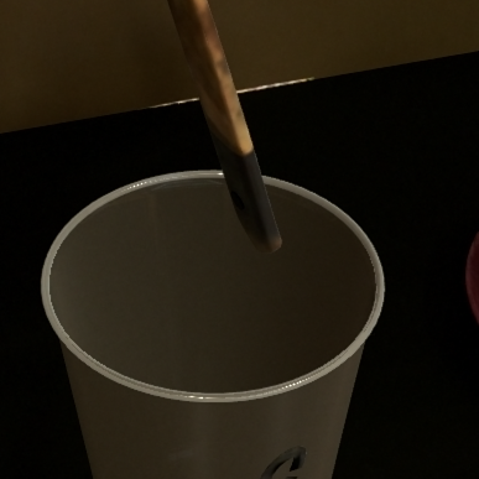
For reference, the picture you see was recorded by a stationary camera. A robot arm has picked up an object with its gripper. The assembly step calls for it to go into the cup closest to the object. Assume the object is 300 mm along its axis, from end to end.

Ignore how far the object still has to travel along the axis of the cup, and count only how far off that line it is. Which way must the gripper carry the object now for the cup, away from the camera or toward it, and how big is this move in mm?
Toward the camera, 12 mm.

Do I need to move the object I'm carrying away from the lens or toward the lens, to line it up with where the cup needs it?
I need to move it toward the lens.

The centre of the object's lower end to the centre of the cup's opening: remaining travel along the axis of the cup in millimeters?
1 mm

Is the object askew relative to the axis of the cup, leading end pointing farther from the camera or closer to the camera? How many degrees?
9° farther

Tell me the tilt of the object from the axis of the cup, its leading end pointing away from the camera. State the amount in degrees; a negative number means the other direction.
9

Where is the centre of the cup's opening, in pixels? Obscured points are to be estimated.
[211, 271]

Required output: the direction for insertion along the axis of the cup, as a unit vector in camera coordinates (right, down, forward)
[0.02, 0.79, 0.61]

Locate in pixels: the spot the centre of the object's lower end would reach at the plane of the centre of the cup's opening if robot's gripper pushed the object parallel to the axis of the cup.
[265, 246]

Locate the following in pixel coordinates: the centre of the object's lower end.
[265, 244]

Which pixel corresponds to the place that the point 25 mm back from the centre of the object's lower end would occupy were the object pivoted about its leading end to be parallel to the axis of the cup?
[267, 175]

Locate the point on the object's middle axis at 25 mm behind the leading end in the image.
[248, 186]

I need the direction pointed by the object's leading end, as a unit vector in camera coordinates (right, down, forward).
[0.25, 0.67, 0.70]

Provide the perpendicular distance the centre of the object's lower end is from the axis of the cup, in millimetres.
19
